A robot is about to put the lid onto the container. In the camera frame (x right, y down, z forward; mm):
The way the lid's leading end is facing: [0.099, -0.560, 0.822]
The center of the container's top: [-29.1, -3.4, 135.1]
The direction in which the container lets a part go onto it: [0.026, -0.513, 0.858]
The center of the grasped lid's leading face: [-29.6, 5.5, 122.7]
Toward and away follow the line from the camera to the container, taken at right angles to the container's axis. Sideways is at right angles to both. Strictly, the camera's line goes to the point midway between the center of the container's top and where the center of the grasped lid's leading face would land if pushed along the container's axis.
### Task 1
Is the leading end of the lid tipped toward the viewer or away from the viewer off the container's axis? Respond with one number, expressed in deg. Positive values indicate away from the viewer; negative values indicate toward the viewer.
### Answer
-5
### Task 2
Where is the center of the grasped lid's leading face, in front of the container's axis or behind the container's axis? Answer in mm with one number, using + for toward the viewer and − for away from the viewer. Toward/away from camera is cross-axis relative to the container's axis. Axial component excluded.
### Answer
-1.2
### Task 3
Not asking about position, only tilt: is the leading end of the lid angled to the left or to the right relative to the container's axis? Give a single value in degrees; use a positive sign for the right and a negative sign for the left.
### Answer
2
